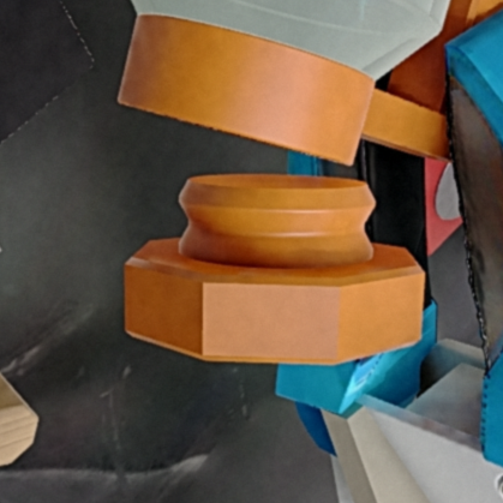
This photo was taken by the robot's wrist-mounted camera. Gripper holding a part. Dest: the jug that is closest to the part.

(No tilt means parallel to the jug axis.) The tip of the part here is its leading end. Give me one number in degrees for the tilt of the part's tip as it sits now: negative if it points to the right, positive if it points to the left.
+14°
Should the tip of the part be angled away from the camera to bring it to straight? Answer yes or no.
yes
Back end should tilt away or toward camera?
toward
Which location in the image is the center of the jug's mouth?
(235, 134)
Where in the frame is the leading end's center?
(277, 181)
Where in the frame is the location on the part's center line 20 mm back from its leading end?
(274, 308)
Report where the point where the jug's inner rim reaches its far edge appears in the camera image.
(237, 135)
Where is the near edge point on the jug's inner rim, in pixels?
(233, 133)
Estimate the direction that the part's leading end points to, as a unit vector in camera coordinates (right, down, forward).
[0.02, -0.97, -0.23]
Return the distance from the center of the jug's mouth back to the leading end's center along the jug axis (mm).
5 mm
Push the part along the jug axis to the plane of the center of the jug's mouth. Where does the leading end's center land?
(286, 147)
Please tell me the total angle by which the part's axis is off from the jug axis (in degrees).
14°
